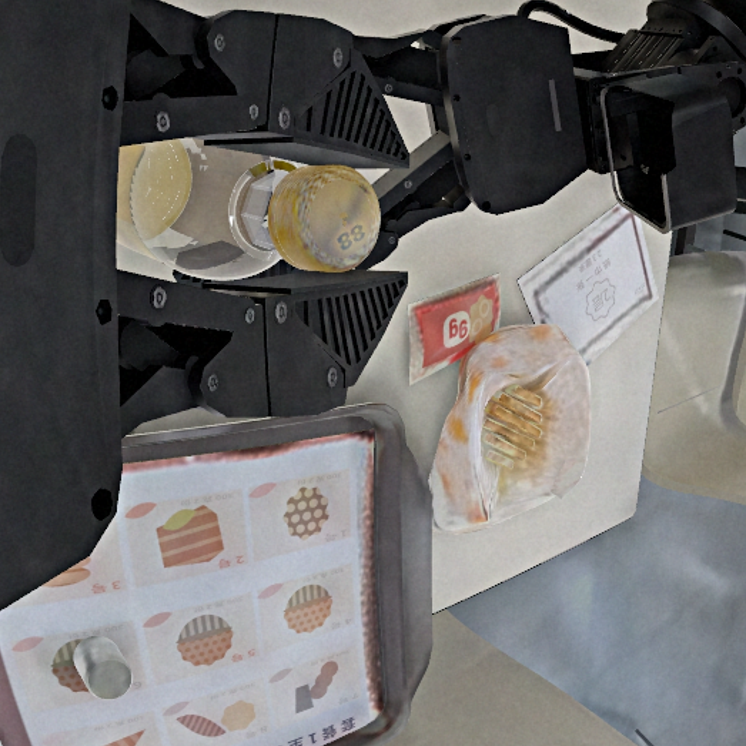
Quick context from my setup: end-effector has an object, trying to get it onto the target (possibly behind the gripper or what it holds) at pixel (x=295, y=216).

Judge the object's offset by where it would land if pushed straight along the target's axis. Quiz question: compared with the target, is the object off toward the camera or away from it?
Away from it
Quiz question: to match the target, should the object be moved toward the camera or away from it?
Toward it
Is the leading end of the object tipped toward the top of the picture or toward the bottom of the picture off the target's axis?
Down
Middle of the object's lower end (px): (310, 217)
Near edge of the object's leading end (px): (267, 209)
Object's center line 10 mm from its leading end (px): (328, 218)
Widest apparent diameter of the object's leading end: 104 px
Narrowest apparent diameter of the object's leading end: 84 px
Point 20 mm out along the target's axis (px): (329, 223)
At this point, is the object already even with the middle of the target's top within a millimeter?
No
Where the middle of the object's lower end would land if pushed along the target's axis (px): (301, 216)
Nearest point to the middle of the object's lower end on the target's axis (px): (303, 217)
